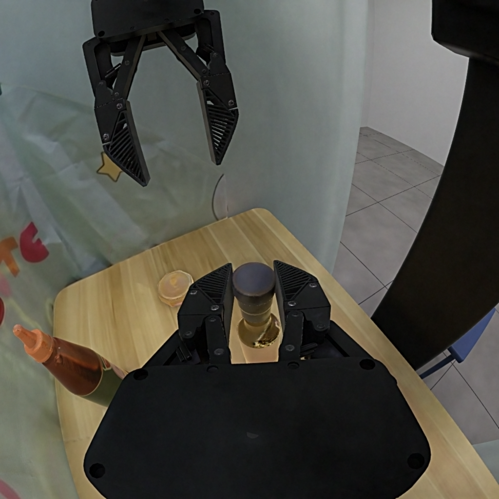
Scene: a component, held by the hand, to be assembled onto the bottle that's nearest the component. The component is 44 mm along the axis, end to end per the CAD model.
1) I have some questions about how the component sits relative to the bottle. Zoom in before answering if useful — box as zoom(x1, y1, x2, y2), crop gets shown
zoom(200, 250, 300, 350)
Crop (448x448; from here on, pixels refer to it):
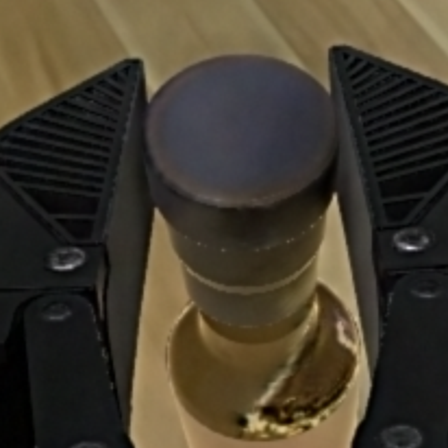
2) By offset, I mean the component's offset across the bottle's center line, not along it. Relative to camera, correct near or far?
Far
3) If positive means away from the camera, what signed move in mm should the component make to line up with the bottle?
+3.0 mm
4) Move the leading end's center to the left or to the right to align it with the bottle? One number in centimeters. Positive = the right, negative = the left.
0.06
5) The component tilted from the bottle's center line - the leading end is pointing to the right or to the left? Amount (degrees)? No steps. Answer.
left, 1°
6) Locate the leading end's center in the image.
[250, 268]
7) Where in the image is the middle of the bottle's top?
[255, 290]
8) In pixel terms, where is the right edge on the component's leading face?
[318, 261]
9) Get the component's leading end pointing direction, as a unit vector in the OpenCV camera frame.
[0.07, 0.71, 0.70]
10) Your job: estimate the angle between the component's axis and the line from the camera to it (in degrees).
32°
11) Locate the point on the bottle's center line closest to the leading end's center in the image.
[251, 255]
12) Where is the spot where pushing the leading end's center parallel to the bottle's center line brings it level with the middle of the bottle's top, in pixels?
[254, 303]
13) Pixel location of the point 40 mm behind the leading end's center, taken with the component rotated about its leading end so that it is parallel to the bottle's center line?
[235, 148]
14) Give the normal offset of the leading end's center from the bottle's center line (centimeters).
0.30 cm
